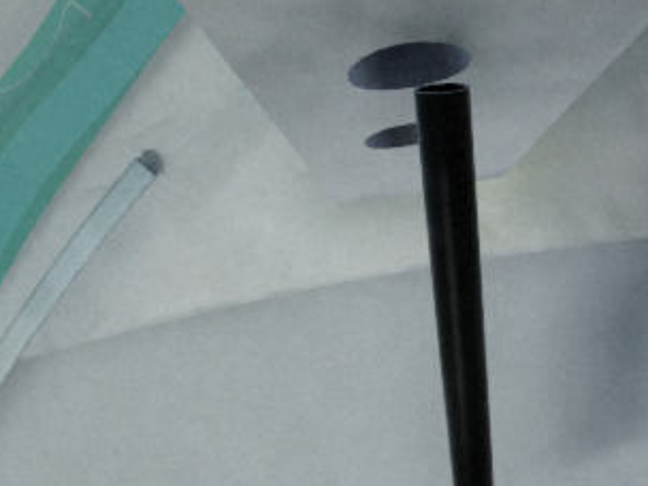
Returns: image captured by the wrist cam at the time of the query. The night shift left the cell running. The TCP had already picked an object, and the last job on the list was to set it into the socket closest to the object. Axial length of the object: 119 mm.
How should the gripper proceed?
Swing the object's tail end 5° right and 24° towards the camera, pivoting on its leading end. Move the object 1.8 mm left. Then push it straight in.

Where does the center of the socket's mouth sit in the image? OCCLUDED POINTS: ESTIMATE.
(409, 67)

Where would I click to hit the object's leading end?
(441, 87)

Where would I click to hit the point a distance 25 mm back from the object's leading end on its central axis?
(467, 407)

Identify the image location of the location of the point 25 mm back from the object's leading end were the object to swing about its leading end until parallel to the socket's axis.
(509, 463)

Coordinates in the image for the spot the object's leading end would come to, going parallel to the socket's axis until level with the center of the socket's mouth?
(437, 63)

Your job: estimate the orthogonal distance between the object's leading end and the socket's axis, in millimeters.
1.8 mm
